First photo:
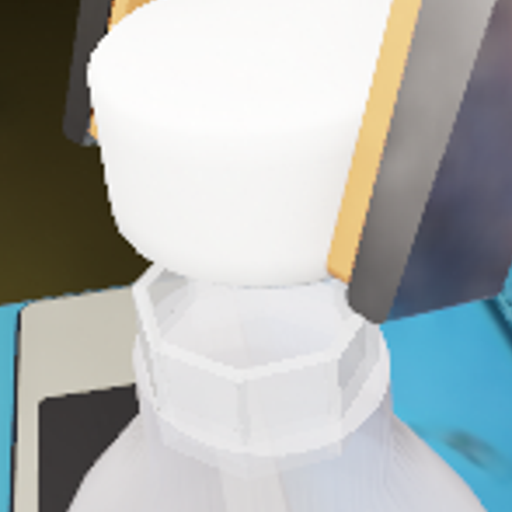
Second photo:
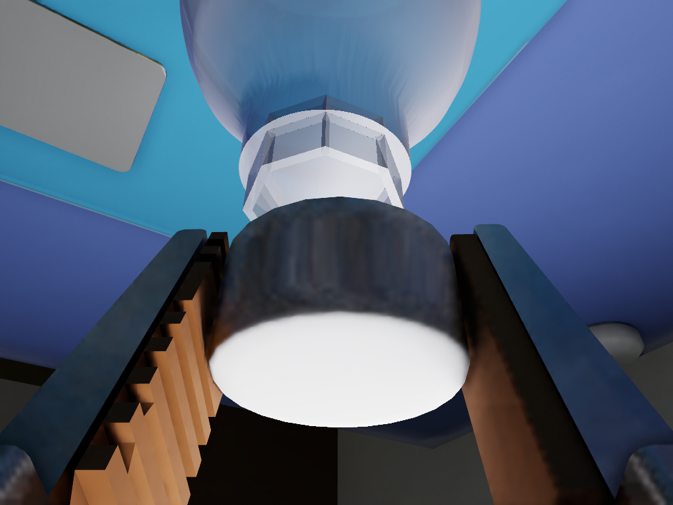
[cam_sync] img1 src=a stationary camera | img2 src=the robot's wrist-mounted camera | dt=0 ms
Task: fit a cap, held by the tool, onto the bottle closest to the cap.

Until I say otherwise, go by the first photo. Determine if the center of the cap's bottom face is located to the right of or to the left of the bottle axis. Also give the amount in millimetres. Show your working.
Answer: Leading end at (272, 191), bottle at (252, 291)
Gap along the axis ≈ 12.4 mm
Pushed straight on, it lands at (280, 294)
Its miss has a component of 27.1 px right
Scale that way ≈ 10.09 px/mm
Offset = 27.1 / 10.09 = 2.7 mm
Final answer: 2.7 mm right
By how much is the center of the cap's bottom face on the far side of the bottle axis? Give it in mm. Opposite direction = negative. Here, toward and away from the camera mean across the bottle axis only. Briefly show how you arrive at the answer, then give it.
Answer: The first photo: leading end at (272, 191), bottle at (252, 291)
The second photo: leading end at (339, 271), bottle at (324, 212)
Let g be the gap along the axis, d the offset away from the first photo's camera, and s the offset to the right in the first photo
s ≈ 2.7 mm
In the first photo it looks 9.0 mm out along the axis: 0.77 g + 0.64 d - 0.01 s = 9.0
In the second photo it looks 7.8 mm out along the axis: 0.72 g - 0.41 d - 0.56 s = 7.8
Solving: g = 12.4 mm, d = -0.9 mm
Final answer: -0.9
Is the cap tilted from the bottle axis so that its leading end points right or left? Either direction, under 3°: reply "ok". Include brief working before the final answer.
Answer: Leading end at (272, 191)
10 mm back along its center line: (263, 98)
If it were straight, that would be at (265, 97)
The difference has a component of 1.3 px left
At about 11.31 px/mm, that's 1.3 / 11.31 = 0.1 mm
Its back end leans asin(0.1 / 10) = 1° that way, so its leading end points right
Final answer: ok
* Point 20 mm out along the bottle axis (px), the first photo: (236, 119)
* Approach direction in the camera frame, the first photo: [0.12, 0.88, 0.46]
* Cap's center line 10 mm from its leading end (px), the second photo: (338, 337)
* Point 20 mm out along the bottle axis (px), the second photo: (321, 326)
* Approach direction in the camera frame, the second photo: [0.00, -0.77, 0.63]
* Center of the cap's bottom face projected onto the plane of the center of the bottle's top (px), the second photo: (339, 205)
